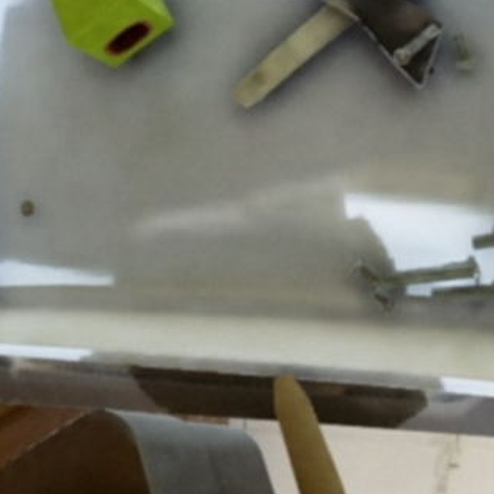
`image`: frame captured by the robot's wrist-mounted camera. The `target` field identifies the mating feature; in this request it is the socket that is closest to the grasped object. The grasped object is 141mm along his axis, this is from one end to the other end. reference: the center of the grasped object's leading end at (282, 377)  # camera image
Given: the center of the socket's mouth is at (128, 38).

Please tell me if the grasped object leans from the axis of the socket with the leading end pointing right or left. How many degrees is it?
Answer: 6 degrees right
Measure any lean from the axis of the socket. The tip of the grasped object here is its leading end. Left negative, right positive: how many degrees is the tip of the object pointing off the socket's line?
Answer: 6°
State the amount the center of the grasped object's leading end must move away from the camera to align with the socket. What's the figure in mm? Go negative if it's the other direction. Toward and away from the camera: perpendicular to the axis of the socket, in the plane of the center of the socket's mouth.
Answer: -4
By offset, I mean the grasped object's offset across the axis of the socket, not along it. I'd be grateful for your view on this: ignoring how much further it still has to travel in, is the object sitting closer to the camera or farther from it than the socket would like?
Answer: farther
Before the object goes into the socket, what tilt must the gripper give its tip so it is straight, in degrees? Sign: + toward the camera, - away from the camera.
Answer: +15°
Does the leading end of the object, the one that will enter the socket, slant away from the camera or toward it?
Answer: away
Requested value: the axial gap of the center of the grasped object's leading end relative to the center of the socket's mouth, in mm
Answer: 125
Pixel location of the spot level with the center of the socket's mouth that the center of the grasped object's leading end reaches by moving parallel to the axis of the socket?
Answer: (129, 45)
